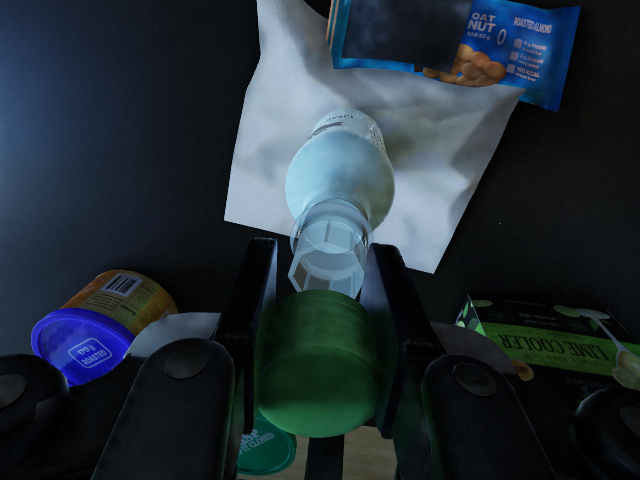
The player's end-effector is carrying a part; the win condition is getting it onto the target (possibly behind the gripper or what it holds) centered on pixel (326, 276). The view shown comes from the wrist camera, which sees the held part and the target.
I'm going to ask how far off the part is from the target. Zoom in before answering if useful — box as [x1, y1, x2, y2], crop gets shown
[220, 180, 450, 410]
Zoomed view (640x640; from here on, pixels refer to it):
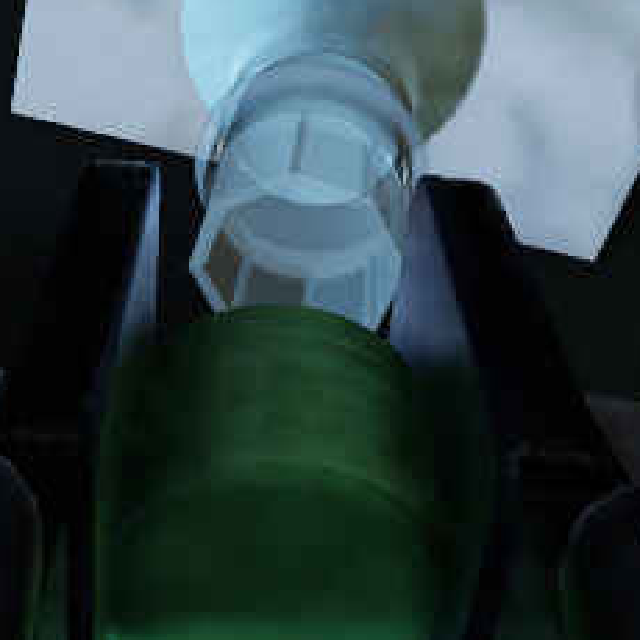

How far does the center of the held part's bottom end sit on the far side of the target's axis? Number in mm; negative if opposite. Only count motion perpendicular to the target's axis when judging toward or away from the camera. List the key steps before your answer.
Leading end at (274, 430), target at (296, 268)
Gap along the axis ≈ 16.1 mm
Pushed straight on, it lands at (291, 316)
Its miss has a component of 48.8 px to the far side
Scale that way ≈ 8.53 px/mm
Offset = 48.8 / 8.53 = 5.7 mm
Answer: 5.7

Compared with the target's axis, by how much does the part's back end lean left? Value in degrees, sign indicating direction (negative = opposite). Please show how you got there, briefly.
Leading end at (274, 430)
10 mm back along its center line: (273, 523)
If it were straight, that would be at (260, 524)
The difference has a component of 13.1 px right
At about 13.43 px/mm, that's 13.1 / 13.43 = 1.0 mm
Its back end leans asin(1.0 / 10) = 6° that way, so its leading end points left
Answer: -6
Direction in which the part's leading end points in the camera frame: [0.00, -0.45, 0.89]
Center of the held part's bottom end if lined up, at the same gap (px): (279, 377)
